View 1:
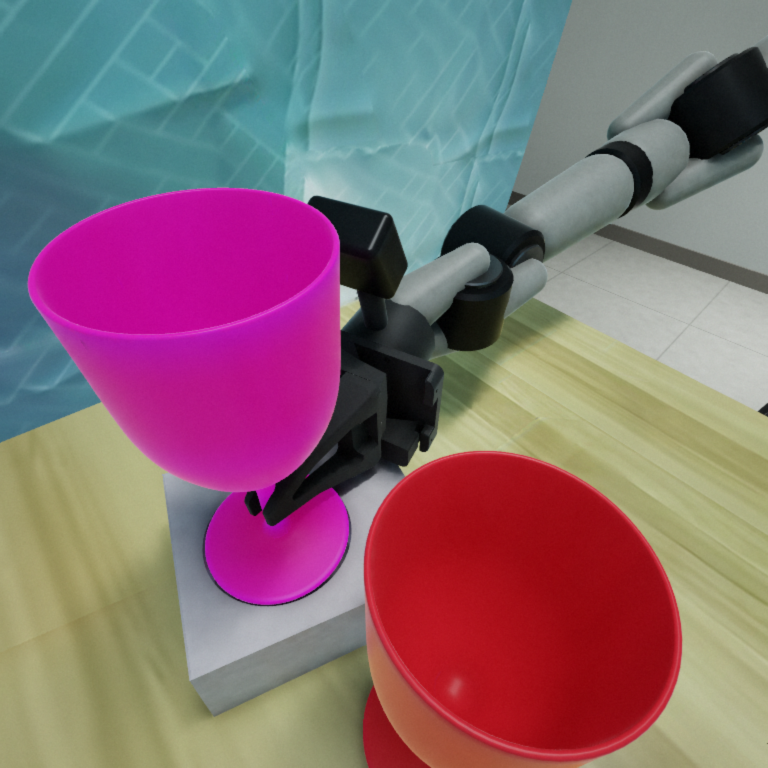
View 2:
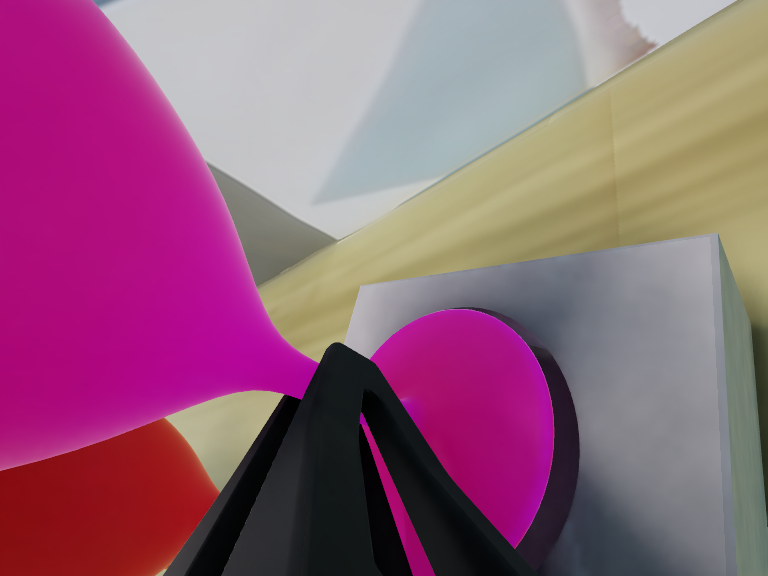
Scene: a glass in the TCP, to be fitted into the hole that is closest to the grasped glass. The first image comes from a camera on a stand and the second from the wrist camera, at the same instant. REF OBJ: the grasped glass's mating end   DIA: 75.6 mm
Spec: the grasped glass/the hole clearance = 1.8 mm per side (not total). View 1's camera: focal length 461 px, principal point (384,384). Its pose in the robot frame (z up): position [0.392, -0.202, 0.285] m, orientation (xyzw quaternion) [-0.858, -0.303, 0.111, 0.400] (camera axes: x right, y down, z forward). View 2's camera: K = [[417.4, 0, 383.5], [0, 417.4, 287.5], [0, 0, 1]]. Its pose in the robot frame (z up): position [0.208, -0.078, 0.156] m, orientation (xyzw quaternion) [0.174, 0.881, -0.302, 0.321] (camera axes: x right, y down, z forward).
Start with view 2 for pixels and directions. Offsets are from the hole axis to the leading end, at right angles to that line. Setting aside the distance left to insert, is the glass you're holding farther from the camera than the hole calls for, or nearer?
Farther
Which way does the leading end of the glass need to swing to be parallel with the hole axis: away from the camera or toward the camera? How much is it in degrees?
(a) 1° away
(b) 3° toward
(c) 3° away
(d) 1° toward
c
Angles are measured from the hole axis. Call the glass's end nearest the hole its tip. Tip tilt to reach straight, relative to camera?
3° away from the camera.
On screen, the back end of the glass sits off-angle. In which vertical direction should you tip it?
Down
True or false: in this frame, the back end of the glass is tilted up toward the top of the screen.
True
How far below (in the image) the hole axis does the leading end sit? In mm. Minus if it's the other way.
0
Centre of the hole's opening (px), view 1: (278,532)
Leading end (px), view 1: (278,532)
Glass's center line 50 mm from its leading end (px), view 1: (263,480)
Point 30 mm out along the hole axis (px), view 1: (273,500)
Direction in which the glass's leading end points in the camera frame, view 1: [-0.02, 0.71, 0.70]
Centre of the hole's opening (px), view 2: (435,435)
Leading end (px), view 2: (425,431)
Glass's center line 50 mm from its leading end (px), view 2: (280,368)
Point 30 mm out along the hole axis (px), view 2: (361,409)
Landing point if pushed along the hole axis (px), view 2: (431,433)
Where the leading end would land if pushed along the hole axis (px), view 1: (279,534)
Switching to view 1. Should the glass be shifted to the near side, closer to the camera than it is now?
No
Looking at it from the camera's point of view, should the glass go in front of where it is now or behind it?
behind
